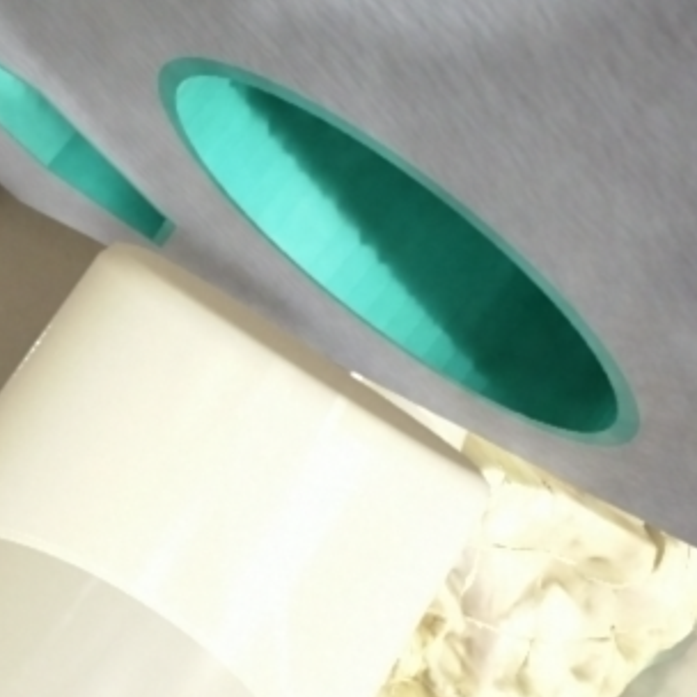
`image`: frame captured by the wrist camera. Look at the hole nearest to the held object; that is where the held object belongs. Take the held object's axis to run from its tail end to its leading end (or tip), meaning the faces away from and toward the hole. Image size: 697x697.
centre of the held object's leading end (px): [309, 357]
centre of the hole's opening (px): [387, 267]
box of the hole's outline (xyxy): [176, 76, 617, 432]
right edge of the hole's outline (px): [597, 432]
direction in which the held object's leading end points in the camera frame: [0.55, -0.84, -0.05]
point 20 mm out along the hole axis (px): [246, 448]
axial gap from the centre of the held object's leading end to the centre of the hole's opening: 9 mm
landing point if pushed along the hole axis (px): [362, 288]

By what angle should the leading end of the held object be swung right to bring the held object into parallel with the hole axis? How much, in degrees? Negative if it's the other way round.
5

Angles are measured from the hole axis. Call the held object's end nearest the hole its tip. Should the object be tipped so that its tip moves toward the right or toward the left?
Its tip should move toward the right.

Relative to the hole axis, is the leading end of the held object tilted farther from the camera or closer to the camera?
closer

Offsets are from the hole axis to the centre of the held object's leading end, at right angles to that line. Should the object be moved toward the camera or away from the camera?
toward the camera
